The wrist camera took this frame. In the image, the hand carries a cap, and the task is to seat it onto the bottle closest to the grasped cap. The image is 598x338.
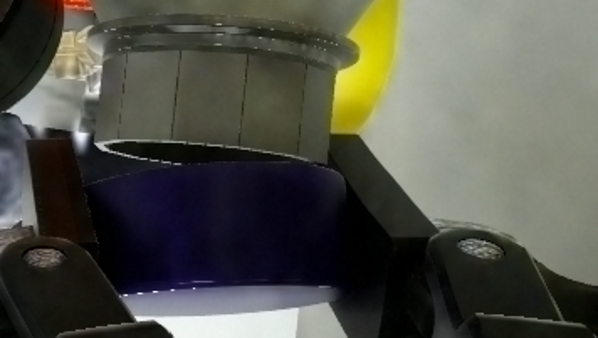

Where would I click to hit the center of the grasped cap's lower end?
(201, 191)
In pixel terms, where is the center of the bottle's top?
(207, 157)
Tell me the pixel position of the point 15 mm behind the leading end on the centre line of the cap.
(208, 290)
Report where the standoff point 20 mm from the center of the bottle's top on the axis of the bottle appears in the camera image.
(193, 287)
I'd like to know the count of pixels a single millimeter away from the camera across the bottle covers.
0.6
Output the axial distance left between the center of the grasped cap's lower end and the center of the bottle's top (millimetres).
5 mm
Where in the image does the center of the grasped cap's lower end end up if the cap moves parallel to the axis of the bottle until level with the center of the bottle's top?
(205, 155)
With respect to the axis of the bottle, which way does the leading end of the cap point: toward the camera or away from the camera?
Away
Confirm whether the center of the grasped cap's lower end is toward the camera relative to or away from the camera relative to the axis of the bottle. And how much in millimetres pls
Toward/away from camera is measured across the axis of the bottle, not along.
Can't tell exactly from this view: probably between 6 mm toward and 5 mm away. I'd look again from closer, or from another side.
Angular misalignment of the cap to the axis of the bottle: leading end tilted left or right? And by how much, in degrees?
Left, 10°
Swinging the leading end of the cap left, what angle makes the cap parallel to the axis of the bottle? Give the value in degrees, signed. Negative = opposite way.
-10
